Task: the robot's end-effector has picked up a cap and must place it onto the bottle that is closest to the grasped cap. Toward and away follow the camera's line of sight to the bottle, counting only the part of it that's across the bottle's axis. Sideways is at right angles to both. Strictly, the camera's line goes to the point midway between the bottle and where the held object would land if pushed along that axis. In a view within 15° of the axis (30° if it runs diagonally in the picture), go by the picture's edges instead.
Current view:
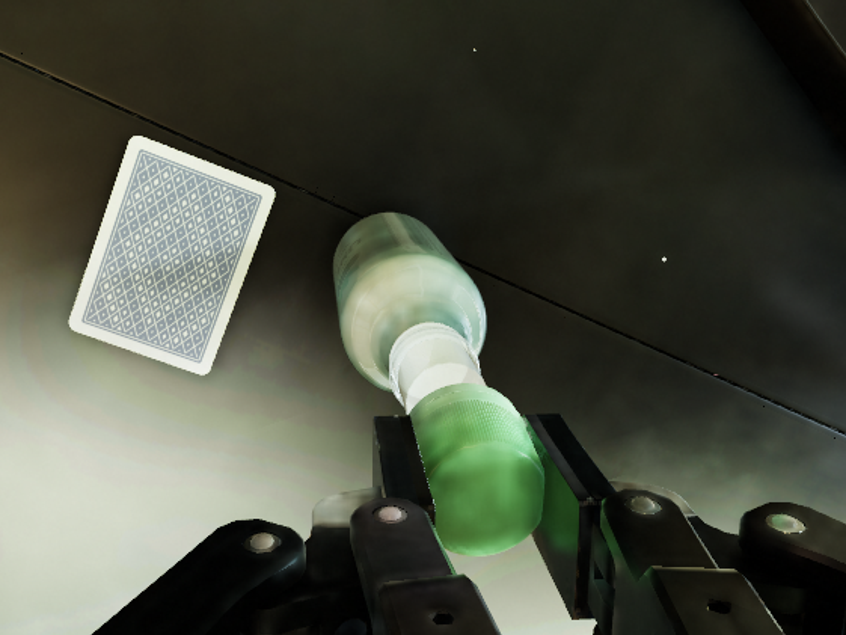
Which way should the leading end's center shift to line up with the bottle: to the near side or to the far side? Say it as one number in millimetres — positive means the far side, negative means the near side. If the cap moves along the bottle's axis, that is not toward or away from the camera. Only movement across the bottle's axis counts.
6.5
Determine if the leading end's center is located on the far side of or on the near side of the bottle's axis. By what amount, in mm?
near side, 6.5 mm
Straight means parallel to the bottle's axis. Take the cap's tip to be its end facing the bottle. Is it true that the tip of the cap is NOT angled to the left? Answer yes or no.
yes
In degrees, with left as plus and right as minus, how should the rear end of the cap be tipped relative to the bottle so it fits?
-3°
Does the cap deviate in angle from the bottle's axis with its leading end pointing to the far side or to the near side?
near side
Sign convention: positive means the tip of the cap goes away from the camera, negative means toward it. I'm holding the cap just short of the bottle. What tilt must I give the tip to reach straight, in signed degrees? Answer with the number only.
7
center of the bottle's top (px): x=447, y=403
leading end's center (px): x=461, y=436
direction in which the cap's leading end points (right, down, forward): [-0.07, -0.34, 0.94]
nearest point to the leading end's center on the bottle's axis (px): x=473, y=462
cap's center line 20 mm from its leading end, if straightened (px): x=480, y=481
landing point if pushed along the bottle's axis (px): x=437, y=380
